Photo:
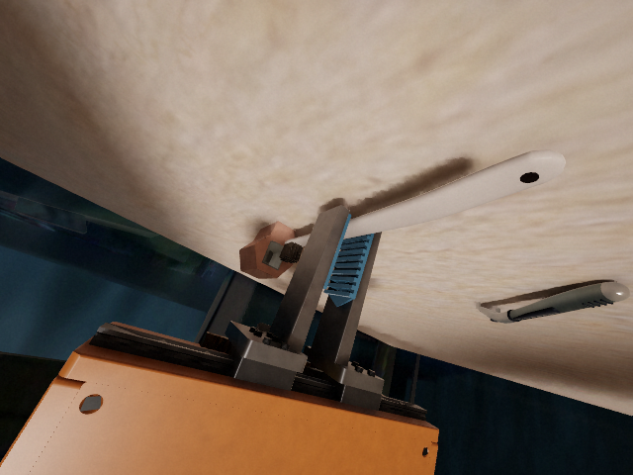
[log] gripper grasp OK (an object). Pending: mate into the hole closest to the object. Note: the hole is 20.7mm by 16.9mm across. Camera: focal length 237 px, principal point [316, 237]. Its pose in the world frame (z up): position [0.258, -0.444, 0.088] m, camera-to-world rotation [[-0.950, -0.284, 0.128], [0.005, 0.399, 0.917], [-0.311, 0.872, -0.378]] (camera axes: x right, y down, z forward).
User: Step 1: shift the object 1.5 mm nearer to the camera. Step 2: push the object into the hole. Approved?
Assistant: Not yet. Tilt the object's tail end 3 degrees further from the camera, pivoting on its leading end. Then make that move, and guide it straight in.
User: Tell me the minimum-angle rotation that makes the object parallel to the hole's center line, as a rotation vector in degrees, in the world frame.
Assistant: [1, -1, -3]
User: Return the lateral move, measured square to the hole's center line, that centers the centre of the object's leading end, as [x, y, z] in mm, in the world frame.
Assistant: [1.0, -0.7, 0.9]
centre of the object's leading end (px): [286, 252]
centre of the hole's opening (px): [274, 255]
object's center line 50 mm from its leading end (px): [315, 244]
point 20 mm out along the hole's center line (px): [284, 253]
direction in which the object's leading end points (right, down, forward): [-0.51, 0.16, 0.84]
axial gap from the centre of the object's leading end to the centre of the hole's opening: 19.7 mm
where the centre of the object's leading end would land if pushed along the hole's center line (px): [276, 254]
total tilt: 4 degrees
